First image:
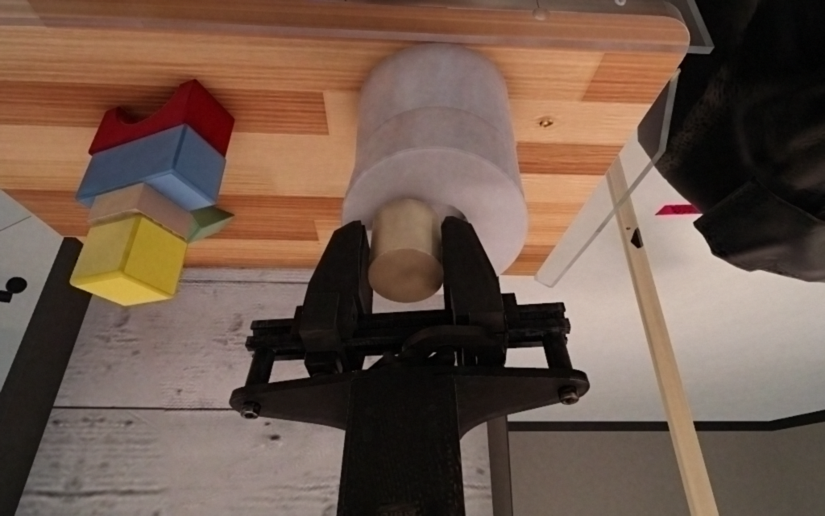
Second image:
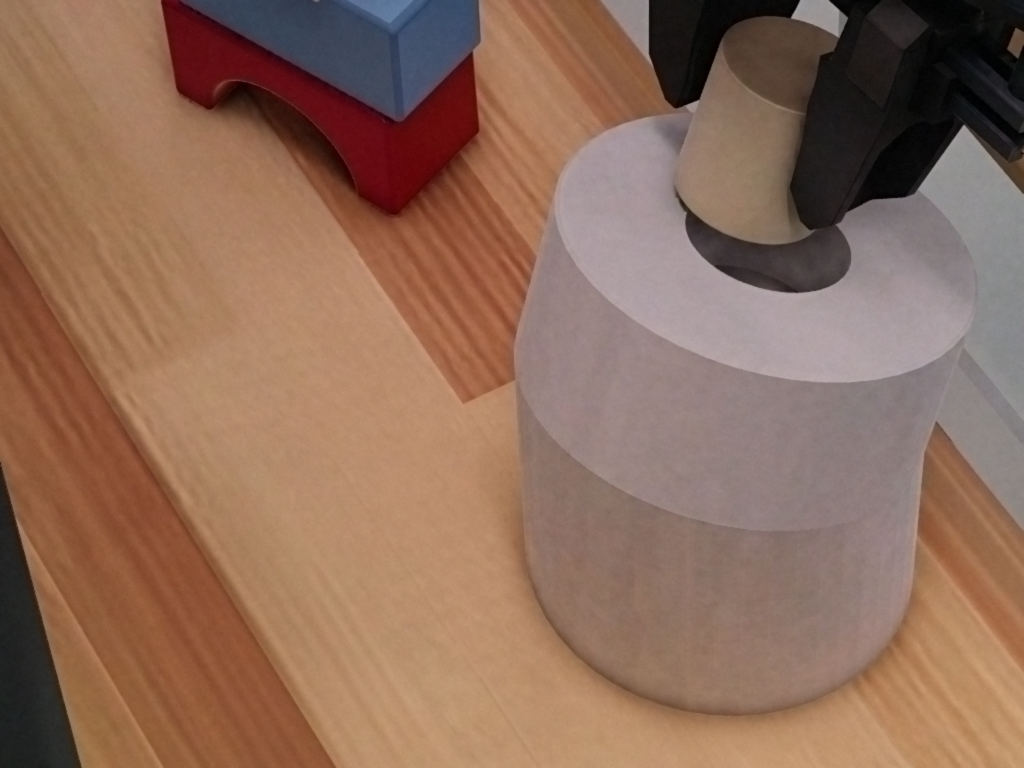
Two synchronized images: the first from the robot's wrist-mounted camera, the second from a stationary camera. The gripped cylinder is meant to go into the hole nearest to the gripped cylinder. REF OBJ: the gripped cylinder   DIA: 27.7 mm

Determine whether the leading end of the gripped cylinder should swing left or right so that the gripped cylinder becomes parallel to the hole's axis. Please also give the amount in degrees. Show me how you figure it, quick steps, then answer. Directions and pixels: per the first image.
Leading end at [406, 226]
20 mm back along its center line: [406, 259]
If it were straight, that would be at [402, 259]
The difference has a component of 3.5 px right
At about 2.68 px/mm, that's 3.5 / 2.68 = 1.3 mm
Its back end leans asin(1.3 / 20) = 4° that way, so its leading end points left
Final answer: Right, 4 degrees
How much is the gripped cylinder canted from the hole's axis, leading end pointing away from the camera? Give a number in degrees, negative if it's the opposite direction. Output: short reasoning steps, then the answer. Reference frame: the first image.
If it were straight, the gripped cylinder would be seen about 39° from end-on
It's seen about 38° from end-on
Its back end leans 39 - 38 = 1° closer to the camera, so its leading end points farther from the camera
Final answer: +1
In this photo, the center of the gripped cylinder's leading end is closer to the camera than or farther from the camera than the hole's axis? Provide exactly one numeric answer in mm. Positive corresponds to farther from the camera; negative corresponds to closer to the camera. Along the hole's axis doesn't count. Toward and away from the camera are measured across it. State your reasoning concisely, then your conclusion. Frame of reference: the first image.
The first image: leading end at [406, 226], hole at [433, 231]
The second image: leading end at [747, 194], hole at [768, 239]
Let g be the gap along the axis, d the offset away from the first image's camera, and s the offset to the right in the first image
s ≈ -10.9 mm
In the first image it looks -1.4 mm out along the axis: 0.63 g + 0.78 d + 0.04 s = -1.4
In the second image it looks 6.5 mm out along the axis: 0.83 g - 0.39 d - 0.4 s = 6.5
Solving: g = 1.4 mm, d = -2.4 mm
Final answer: -2.4
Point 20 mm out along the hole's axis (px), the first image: [431, 264]
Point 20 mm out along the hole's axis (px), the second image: [797, 147]
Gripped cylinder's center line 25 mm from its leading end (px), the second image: [789, 85]
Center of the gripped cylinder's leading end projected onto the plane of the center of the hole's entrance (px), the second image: [746, 200]
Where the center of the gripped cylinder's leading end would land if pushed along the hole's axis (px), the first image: [407, 224]
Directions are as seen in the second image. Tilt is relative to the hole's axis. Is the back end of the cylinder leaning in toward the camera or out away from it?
toward
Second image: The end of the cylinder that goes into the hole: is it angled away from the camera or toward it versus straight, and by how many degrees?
Away from the camera, 2°
